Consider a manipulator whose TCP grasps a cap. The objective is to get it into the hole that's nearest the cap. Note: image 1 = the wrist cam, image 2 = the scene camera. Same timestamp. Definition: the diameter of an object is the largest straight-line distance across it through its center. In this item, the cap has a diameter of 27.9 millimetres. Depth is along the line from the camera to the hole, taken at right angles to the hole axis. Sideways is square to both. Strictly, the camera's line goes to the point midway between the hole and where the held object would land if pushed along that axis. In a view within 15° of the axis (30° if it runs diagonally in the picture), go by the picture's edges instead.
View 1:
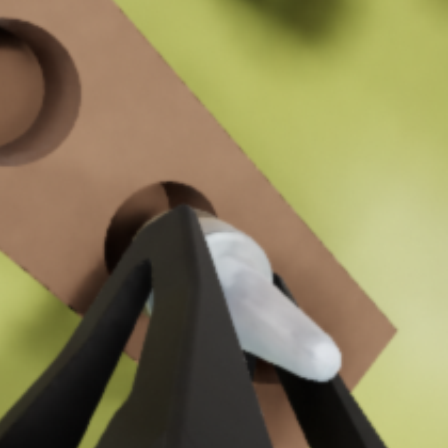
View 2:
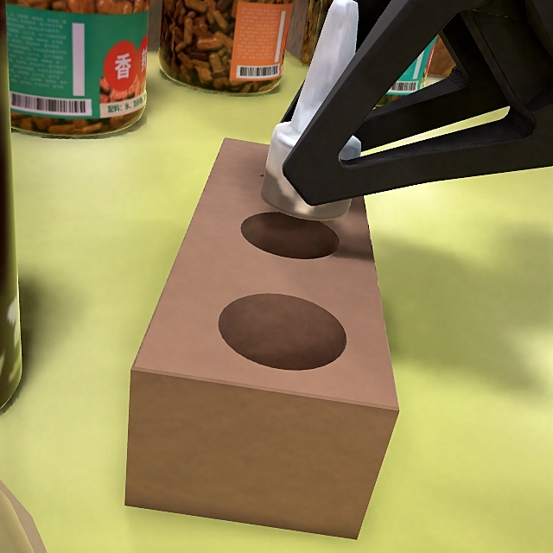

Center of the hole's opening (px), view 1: (164, 244)
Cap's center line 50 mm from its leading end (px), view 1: (298, 346)
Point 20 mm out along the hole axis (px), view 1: (200, 265)
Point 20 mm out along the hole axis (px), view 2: (301, 175)
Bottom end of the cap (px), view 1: (178, 264)
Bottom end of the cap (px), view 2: (304, 201)
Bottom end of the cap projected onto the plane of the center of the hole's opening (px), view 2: (298, 235)
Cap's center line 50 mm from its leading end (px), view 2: (340, 33)
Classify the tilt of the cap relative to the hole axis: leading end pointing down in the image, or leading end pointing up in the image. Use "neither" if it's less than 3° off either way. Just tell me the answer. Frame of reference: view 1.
neither
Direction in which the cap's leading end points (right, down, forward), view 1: [-0.47, -0.20, 0.86]
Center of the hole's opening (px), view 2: (290, 234)
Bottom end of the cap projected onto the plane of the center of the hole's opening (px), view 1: (158, 252)
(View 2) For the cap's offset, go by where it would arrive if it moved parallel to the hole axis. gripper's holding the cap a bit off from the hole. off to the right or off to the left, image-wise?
to the right
